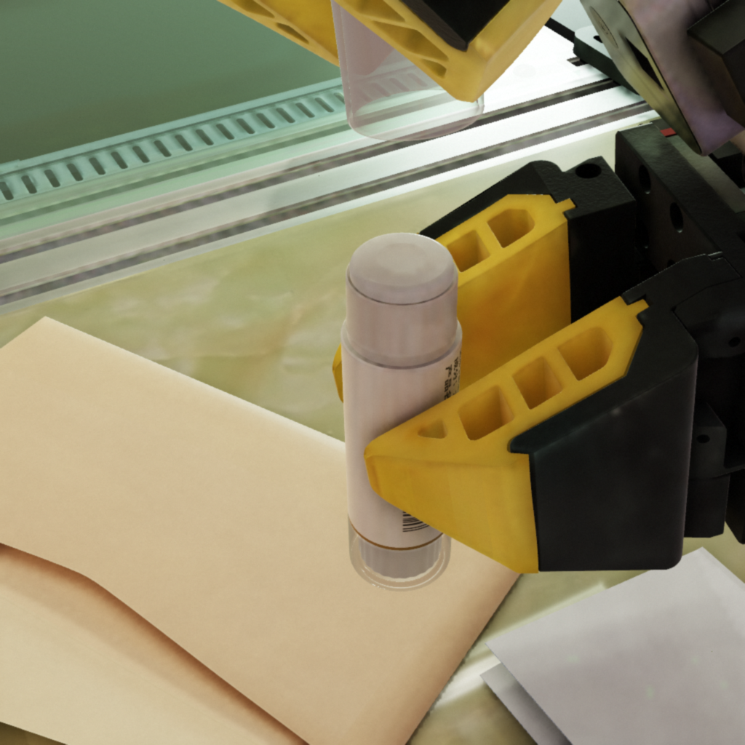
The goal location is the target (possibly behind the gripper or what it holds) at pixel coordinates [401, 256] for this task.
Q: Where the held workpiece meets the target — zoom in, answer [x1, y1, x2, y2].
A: [250, 10, 650, 410]
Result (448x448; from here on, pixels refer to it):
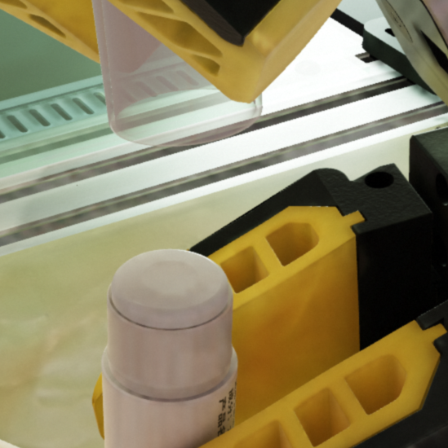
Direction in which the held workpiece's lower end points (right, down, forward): [0.11, 0.82, 0.56]
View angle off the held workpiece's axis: 69°
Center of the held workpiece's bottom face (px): (185, 116)
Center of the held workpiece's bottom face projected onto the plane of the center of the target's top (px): (185, 258)
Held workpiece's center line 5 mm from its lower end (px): (182, 87)

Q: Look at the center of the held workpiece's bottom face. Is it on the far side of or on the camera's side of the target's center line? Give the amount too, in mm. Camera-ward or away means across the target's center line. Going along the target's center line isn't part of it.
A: Far side, 5.6 mm

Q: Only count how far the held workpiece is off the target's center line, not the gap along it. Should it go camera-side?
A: Yes.

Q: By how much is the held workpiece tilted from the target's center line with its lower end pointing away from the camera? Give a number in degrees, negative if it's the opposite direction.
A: -6
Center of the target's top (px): (169, 276)

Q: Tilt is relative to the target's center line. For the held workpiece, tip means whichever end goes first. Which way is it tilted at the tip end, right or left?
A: right

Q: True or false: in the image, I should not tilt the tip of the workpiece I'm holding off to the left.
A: False
